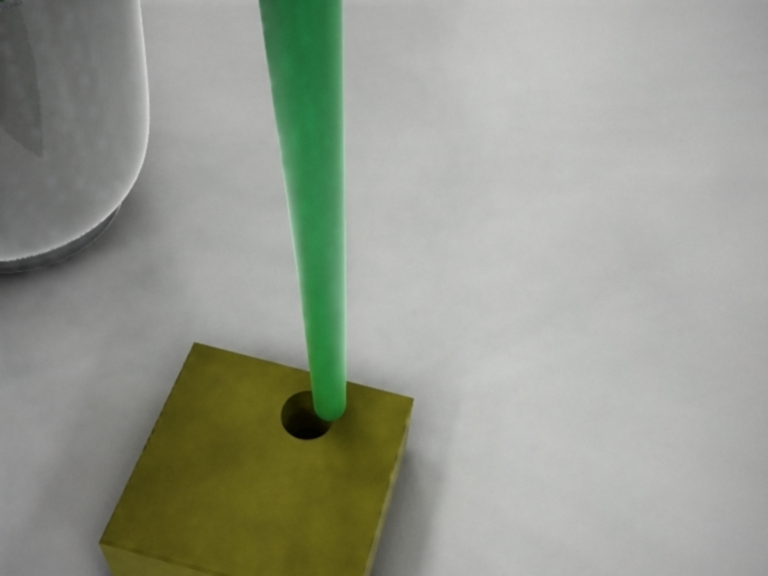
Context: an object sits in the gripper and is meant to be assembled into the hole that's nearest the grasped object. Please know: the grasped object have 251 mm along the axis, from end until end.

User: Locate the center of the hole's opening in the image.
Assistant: (307, 414)

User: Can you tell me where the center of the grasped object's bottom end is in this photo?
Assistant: (329, 404)

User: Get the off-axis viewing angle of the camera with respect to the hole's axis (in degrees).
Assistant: 30

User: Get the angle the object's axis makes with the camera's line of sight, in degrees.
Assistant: 14

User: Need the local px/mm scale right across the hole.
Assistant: 4.2

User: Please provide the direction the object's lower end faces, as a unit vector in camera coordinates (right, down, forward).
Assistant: [-0.04, 0.35, 0.94]

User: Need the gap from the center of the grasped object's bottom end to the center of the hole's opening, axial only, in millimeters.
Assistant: 3.2

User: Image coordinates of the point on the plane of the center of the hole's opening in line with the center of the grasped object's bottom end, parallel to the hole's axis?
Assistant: (329, 411)

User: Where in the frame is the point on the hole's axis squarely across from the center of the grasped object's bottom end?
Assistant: (307, 407)

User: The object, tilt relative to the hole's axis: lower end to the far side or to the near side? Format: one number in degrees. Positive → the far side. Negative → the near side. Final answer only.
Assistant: 17

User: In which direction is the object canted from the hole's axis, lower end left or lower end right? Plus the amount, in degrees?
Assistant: 2° right

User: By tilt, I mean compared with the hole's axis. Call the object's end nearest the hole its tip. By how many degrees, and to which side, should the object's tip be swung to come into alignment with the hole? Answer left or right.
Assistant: 2 degrees, left

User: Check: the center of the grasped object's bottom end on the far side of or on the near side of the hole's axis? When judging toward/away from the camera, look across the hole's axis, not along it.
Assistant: far side
